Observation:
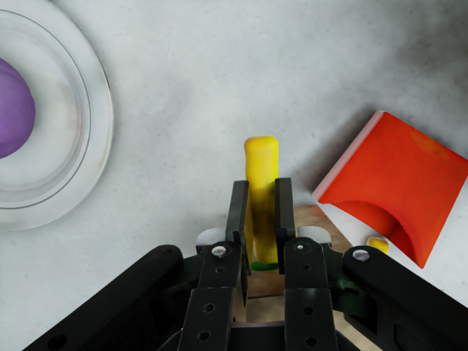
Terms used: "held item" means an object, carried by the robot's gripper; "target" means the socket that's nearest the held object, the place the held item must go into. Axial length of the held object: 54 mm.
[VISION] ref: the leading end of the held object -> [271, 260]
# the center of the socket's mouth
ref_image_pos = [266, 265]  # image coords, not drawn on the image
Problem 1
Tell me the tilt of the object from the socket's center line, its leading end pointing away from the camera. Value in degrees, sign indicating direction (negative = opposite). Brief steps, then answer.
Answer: If it were straight, the object would be seen about 68° from end-on
It's seen about 65° from end-on
Its tail end leans 68 - 65 = 3° closer to the camera, so its leading end points farther from the camera
Answer: 3
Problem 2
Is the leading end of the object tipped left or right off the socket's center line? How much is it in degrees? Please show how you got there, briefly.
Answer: Leading end at [271, 260]
50 mm back along its center line: [261, 146]
If it were straight, that would be at [260, 145]
The difference has a component of 0.6 px right
At about 2.45 px/mm, that's 0.6 / 2.45 = 0.2 mm
Its tail end leans asin(0.2 / 50) = 0° that way
Answer: 0°
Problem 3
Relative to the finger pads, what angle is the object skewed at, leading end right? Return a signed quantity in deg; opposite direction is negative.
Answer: 1
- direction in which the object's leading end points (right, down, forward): [0.10, 0.97, 0.22]
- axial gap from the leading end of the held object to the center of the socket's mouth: 2.3 mm
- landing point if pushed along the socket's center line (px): [271, 265]
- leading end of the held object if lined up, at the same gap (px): [266, 260]
